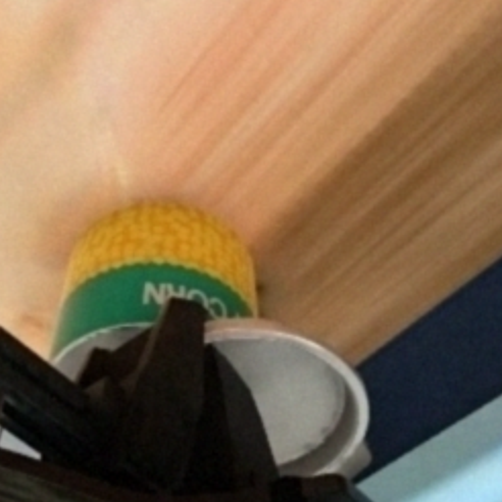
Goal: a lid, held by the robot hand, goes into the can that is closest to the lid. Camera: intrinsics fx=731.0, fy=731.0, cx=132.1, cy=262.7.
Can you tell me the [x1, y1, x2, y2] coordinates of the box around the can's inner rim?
[47, 328, 258, 466]
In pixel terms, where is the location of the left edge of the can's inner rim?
(46, 400)
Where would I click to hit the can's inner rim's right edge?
(259, 406)
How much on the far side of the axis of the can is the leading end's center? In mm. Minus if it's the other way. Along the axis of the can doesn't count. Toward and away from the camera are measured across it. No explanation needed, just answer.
-7.6
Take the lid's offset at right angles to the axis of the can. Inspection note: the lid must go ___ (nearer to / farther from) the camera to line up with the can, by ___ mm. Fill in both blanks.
Farther from, 7.6 mm
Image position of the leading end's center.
(238, 397)
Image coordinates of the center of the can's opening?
(151, 403)
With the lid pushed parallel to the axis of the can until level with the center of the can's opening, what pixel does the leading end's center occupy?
(238, 387)
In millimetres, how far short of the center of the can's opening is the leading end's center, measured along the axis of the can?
3.4 mm
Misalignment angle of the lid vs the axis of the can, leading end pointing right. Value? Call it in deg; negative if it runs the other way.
-1
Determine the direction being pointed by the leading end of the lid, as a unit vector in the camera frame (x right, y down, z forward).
[0.06, -0.59, 0.81]
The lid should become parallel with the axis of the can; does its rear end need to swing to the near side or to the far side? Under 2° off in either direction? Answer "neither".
far side
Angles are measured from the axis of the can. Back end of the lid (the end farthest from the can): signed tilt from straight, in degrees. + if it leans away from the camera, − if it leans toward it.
-4°
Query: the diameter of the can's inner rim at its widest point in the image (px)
212 px
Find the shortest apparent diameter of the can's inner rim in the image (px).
138 px
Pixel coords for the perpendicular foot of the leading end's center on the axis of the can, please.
(151, 413)
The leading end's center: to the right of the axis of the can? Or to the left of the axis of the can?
right
